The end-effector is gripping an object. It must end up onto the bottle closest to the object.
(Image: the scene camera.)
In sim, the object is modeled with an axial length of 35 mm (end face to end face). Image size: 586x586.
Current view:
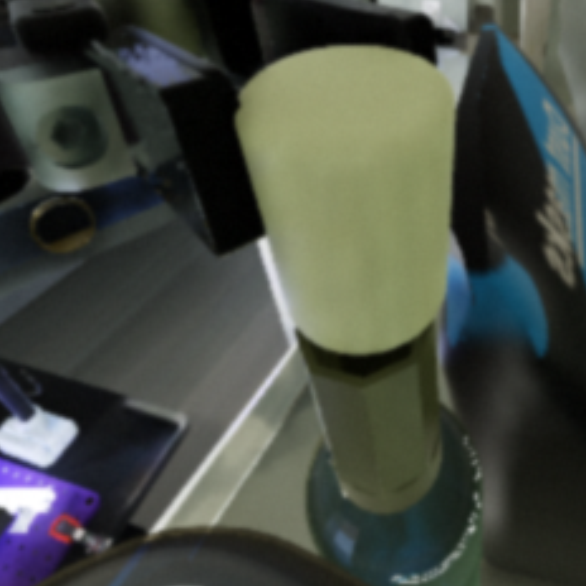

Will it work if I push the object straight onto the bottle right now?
Not yet. Tilt the object's top 3° to the left and 4° further from the camera, pivoting on its lower end. Shift the object 0.0013 m to the left and 0.0047 m nearer to the camera. Then push it straight on.
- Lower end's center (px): [366, 284]
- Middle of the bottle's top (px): [364, 323]
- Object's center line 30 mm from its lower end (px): [352, 118]
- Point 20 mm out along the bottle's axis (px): [346, 220]
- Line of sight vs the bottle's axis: 40°
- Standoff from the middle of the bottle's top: 0.0030 m
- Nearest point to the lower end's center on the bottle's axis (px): [362, 309]
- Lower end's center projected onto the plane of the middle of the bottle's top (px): [368, 297]
